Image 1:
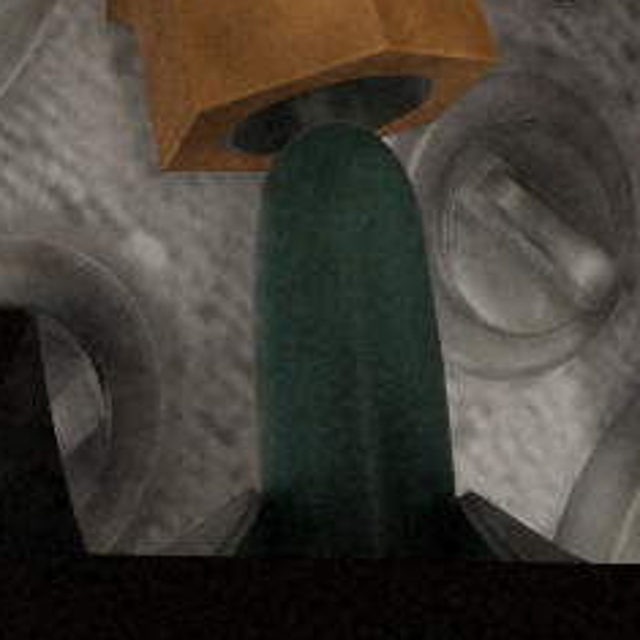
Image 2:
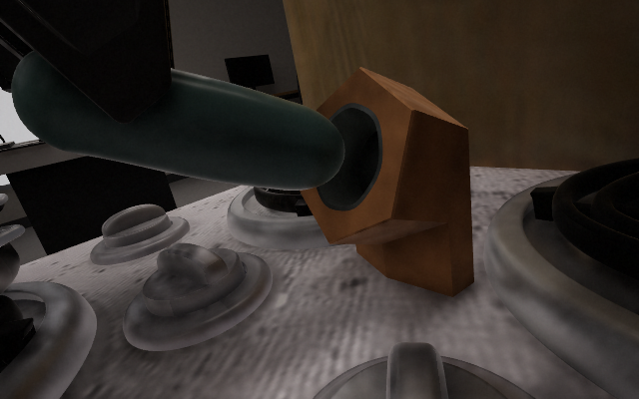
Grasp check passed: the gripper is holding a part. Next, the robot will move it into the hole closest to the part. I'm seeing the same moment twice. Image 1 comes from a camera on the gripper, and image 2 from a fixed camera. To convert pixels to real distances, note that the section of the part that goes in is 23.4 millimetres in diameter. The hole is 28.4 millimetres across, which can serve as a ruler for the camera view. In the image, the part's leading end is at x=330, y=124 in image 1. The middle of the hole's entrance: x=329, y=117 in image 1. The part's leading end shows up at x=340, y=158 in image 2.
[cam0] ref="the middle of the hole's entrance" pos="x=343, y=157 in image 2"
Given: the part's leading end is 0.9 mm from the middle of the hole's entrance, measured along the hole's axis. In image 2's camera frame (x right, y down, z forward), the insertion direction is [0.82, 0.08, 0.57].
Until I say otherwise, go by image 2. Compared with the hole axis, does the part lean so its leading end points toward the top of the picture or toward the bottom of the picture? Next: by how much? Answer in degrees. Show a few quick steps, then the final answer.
Leading end at x=340, y=158
50 mm back along its center line: x=144, y=114
If it were straight, that would be at x=144, y=120
The difference has a component of 6.2 px toward the top of the picture
At about 4.82 px/mm, that's 6.2 / 4.82 = 1.3 mm
Its rear end leans asin(1.3 / 50) = 1° that way, so its leading end points toward the bottom of the picture
=> down, 1°
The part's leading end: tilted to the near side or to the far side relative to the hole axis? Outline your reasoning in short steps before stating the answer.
If it were straight, the part would be seen about 52° from end-on
It's seen about 63° from end-on
Its rear end leans 63 - 52 = 11° to the far side, so its leading end points to the near side
=> near side
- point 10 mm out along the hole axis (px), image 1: x=347, y=189
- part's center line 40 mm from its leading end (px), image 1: x=356, y=453
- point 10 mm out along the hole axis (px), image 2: x=314, y=152
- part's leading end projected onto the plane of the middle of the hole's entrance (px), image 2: x=343, y=158
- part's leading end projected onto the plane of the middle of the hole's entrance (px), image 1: x=328, y=117
